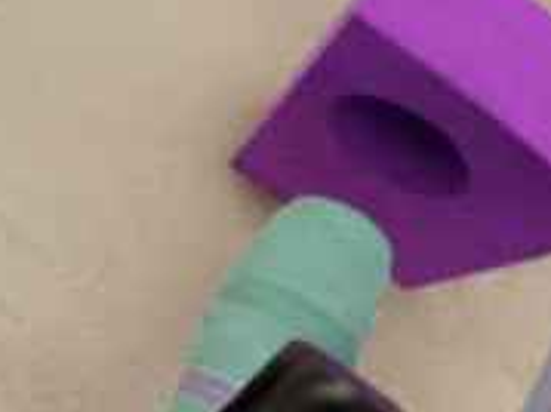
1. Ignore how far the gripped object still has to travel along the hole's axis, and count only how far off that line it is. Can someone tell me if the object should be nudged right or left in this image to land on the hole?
It should be nudged right.

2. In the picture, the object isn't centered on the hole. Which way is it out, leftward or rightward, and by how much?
Leftward, 1.9 mm

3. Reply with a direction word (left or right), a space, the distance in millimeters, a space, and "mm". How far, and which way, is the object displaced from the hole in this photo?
left 1.9 mm

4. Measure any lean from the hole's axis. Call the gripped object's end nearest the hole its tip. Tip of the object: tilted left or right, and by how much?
Left by 2.1°

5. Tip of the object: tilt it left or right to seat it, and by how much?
Right by 2.1°

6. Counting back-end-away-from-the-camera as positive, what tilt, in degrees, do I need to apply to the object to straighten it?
6.9 degrees

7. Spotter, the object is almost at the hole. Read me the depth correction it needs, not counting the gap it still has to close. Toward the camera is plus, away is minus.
+14.8 mm
